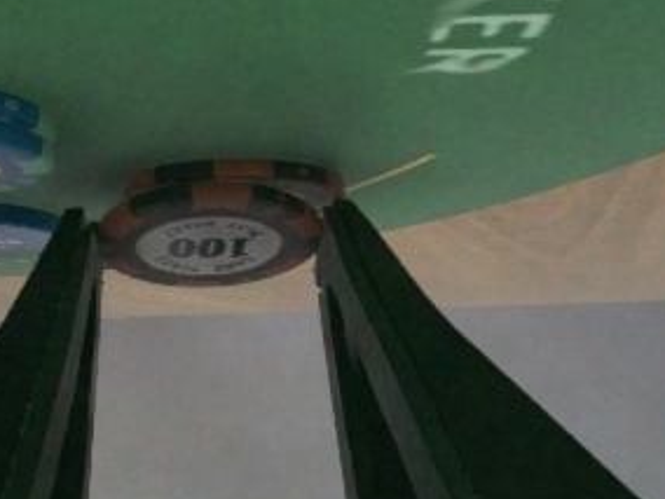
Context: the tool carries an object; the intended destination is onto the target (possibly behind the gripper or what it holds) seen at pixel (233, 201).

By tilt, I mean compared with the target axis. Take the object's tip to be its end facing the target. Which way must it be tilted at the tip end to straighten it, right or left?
right
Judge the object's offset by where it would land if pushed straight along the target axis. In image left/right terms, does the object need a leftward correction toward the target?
No
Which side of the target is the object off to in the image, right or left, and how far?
Left, 4.7 mm
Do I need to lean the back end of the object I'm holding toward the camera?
No.
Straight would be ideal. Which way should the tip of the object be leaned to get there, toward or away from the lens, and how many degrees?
Toward the lens, 15°
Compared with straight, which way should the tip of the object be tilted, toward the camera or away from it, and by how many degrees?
Toward the camera, 15°
